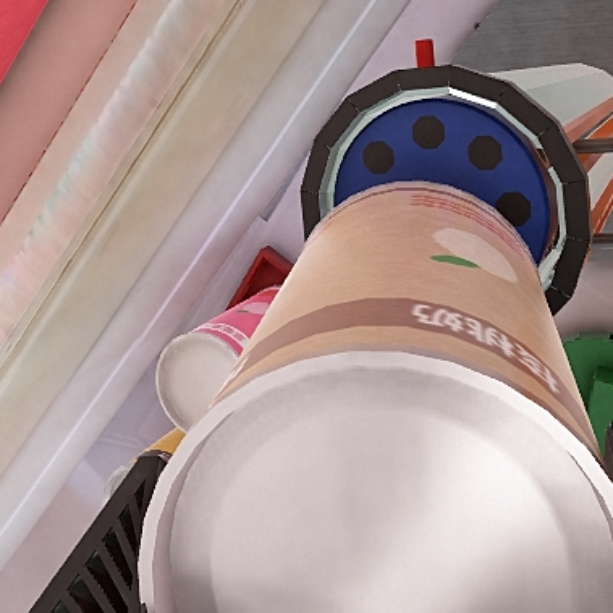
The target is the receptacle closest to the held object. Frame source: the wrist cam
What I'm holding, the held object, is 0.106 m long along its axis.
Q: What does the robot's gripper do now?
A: Swing the held object's back end 15.2° left and 2.1° up in the image, pivoting on its leading end. Shift the held object 0.06 cm left and 1.85 cm up in the image. Then push it straight in.
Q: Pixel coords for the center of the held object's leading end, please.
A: [414, 304]
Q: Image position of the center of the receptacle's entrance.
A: [435, 214]
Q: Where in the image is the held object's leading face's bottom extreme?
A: [414, 426]
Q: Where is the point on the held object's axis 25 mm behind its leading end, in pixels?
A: [410, 343]
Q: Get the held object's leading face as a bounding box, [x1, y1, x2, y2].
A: [290, 180, 543, 425]
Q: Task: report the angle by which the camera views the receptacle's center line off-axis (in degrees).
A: 19.1
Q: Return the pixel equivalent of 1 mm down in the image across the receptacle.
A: 3.8
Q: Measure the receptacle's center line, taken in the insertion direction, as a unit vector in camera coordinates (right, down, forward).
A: [0.39, -0.05, 0.92]
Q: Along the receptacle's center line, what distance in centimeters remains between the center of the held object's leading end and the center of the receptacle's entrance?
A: 1.96 cm
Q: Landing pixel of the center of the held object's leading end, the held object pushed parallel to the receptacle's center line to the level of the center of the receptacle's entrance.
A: [436, 284]
